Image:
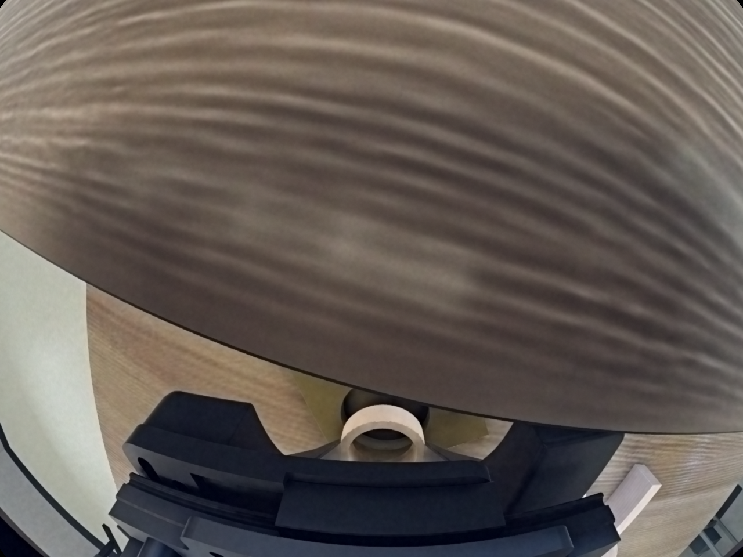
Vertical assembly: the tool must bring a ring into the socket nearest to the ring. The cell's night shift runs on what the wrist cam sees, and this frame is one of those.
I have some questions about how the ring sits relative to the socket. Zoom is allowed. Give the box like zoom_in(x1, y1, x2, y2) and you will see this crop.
zoom_in(300, 330, 500, 530)
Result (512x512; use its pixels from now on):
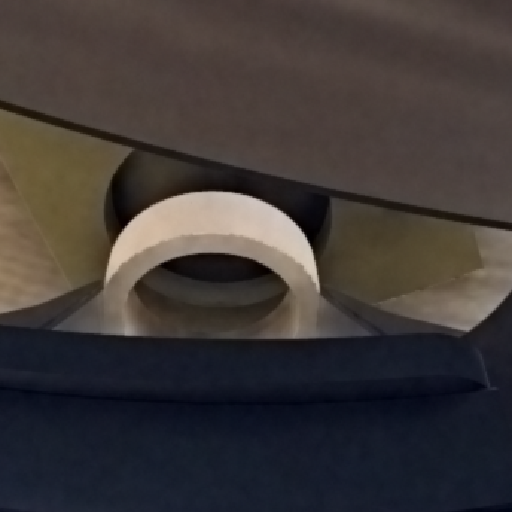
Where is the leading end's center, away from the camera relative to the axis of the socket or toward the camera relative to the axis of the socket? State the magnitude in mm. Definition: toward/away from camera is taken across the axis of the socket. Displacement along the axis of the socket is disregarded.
away, 9.8 mm
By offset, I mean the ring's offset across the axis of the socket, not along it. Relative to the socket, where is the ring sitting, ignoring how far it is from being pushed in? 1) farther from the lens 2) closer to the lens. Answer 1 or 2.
1
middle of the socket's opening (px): (217, 221)
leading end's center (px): (211, 274)
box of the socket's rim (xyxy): [104, 122, 332, 307]
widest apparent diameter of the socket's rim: 228 px
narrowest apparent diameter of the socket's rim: 183 px
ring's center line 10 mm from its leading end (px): (211, 304)
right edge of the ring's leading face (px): (313, 279)
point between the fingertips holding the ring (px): (204, 301)
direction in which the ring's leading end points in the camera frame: [0.04, -0.15, 0.99]
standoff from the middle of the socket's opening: 5.3 mm
